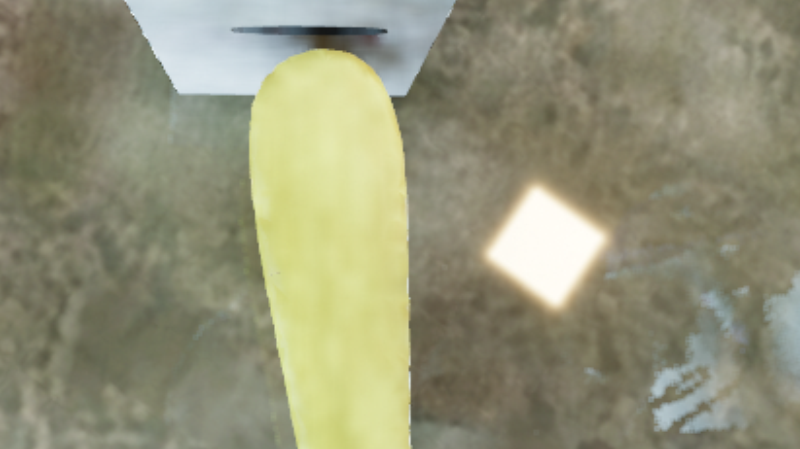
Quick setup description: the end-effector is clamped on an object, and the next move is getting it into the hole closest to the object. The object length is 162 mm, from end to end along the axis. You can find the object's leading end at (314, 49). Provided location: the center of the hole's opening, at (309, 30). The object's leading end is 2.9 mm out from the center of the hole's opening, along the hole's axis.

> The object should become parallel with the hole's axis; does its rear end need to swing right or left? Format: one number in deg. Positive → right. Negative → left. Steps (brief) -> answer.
Leading end at (314, 49)
50 mm back along its center line: (358, 396)
If it were straight, that would be at (311, 399)
The difference has a component of 47.4 px right
At about 7.13 px/mm, that's 47.4 / 7.13 = 6.6 mm
Its rear end leans asin(6.6 / 50) = 8° that way, so its leading end points left
Answer: -8
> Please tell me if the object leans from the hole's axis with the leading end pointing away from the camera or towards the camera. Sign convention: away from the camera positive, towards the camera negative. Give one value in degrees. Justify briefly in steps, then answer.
If it were straight, the object would be seen about 78° from end-on
It's seen about 80° from end-on
Its rear end leans 80 - 78 = 2° away from the camera, so its leading end points towards the camera
Answer: -2
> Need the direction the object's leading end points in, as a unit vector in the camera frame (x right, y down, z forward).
[-0.12, -0.98, 0.13]
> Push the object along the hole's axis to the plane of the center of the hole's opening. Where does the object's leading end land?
(314, 30)
